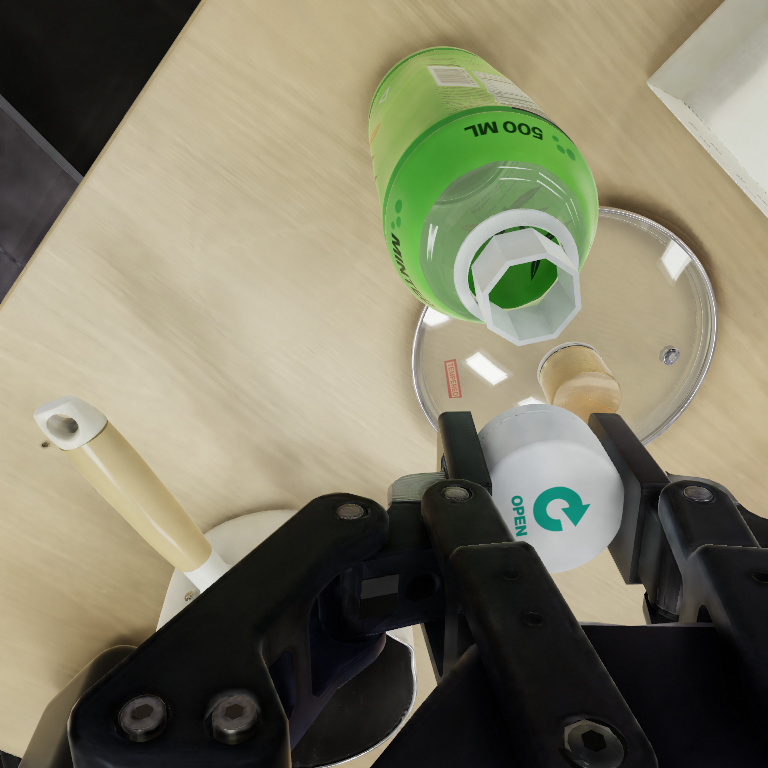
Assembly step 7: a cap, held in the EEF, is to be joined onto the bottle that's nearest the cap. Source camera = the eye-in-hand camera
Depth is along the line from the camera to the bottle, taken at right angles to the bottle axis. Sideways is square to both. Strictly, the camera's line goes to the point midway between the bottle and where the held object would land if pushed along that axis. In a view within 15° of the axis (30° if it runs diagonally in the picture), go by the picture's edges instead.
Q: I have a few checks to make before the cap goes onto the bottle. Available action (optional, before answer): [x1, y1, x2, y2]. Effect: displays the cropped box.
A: [280, 190, 740, 650]
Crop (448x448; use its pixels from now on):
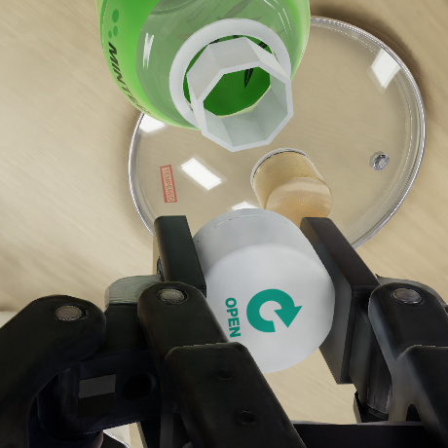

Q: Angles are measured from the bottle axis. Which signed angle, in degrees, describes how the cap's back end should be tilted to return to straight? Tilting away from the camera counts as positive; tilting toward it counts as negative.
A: +13°

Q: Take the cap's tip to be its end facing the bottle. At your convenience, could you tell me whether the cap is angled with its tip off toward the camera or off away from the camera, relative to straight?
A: Away

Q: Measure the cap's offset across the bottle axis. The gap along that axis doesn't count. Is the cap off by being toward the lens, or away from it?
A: Away from the lens, 22.5 mm.

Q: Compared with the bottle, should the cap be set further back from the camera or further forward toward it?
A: Further forward

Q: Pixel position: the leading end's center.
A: (246,268)

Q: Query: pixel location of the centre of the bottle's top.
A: (246,108)

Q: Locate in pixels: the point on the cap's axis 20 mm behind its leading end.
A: (264,310)

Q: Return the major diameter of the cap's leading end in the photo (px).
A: 132 px

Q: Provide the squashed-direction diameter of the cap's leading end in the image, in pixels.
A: 116 px

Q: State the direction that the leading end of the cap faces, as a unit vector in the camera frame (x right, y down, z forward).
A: [0.01, -0.32, 0.95]

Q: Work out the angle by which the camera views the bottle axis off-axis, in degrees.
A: 28°

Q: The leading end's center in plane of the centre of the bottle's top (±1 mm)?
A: no

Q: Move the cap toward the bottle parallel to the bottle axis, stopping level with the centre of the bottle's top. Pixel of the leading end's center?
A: (221,200)
